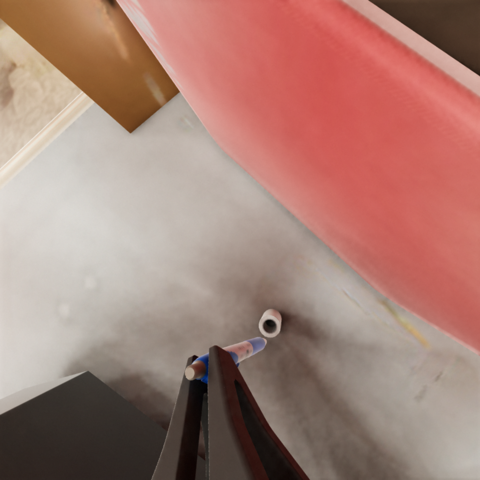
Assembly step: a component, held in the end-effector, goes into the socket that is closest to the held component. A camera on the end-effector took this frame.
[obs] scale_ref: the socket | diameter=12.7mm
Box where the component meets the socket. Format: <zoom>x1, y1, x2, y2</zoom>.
<zoom>240, 300, 340, 400</zoom>
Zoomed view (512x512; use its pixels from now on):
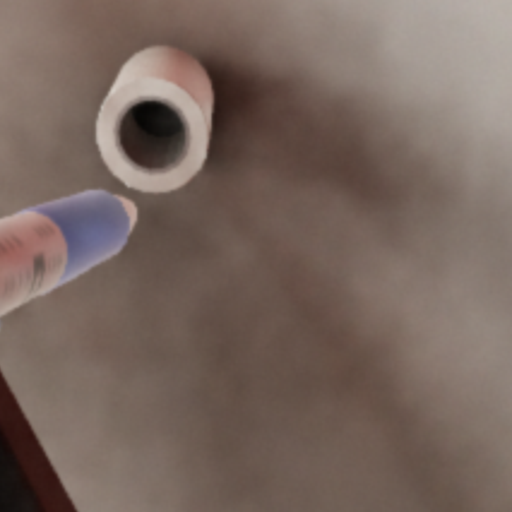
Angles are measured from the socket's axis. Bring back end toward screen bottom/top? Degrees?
Toward screen bottom, 10°
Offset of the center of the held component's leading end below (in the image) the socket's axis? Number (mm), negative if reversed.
7.7
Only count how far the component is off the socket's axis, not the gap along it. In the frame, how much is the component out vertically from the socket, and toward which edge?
7.7 mm, toward the bottom edge
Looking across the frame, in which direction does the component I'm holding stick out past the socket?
To the left.
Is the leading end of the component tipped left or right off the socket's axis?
Right
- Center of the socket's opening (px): [152, 134]
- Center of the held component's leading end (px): [125, 212]
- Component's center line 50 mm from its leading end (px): [52, 245]
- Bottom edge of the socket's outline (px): [152, 169]
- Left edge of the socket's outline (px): [118, 133]
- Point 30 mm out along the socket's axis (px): [140, 173]
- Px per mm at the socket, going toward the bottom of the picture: 5.4
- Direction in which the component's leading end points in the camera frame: [0.29, 0.29, 0.91]
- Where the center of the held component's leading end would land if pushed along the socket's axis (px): [136, 175]
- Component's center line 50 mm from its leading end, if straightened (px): [92, 317]
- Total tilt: 12°
